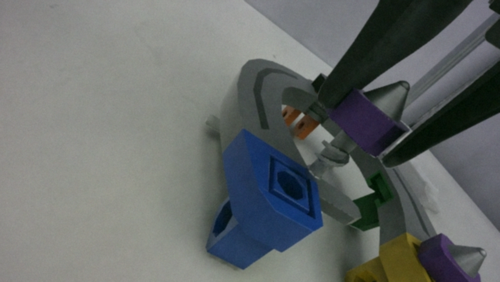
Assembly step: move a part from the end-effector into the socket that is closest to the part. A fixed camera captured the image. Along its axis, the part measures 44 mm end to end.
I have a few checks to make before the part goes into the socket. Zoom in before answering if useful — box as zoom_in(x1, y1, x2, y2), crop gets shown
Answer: zoom_in(260, 100, 380, 220)
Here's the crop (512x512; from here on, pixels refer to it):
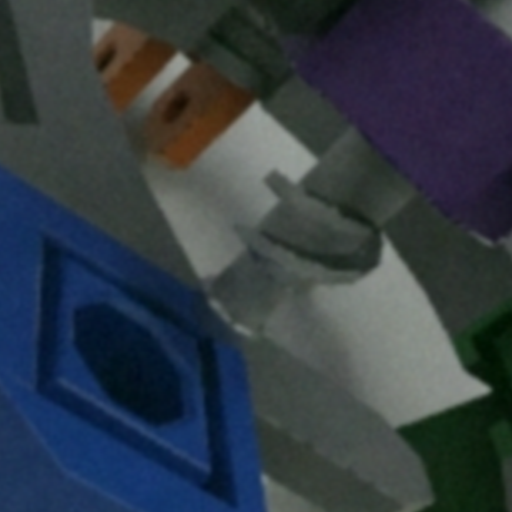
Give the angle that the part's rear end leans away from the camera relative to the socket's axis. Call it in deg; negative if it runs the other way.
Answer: 2
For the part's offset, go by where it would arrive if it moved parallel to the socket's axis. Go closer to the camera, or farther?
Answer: Closer.
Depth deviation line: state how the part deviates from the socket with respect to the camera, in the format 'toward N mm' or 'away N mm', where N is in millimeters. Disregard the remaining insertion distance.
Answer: away 7.9 mm
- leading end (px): [212, 325]
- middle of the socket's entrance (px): [134, 356]
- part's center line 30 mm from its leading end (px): [473, 73]
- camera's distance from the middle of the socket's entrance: 9.4 cm
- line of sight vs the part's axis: 66°
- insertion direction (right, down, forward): [-0.57, 0.64, 0.51]
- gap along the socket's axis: 3.4 mm
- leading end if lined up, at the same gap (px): [161, 333]
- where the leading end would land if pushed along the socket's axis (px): [185, 347]
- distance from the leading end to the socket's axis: 8.2 mm
